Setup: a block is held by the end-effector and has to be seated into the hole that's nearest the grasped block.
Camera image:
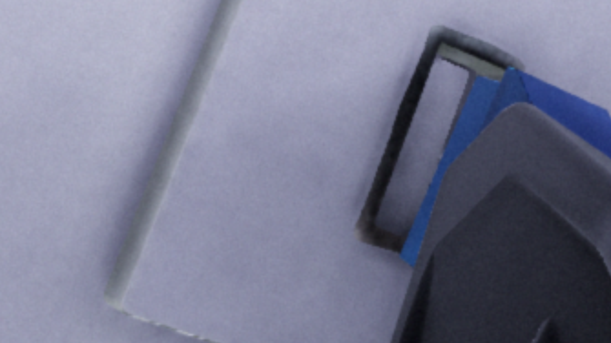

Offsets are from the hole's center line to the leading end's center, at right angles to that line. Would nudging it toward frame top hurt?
No
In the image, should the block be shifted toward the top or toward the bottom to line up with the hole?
Toward the top
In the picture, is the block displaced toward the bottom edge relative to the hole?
Yes
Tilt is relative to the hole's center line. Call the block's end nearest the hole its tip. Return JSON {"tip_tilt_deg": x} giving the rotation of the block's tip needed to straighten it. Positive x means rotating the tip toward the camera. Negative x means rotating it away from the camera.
{"tip_tilt_deg": 3}
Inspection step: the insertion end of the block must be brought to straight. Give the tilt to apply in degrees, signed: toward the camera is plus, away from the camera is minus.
3°
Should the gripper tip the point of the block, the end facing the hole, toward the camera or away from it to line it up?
Toward the camera
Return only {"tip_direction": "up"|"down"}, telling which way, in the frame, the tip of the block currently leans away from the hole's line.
{"tip_direction": "up"}
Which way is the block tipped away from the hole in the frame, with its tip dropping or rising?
rising
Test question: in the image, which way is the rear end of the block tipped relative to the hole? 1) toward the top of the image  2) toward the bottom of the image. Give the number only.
2
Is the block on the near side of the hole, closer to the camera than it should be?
Yes
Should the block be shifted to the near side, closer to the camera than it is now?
No
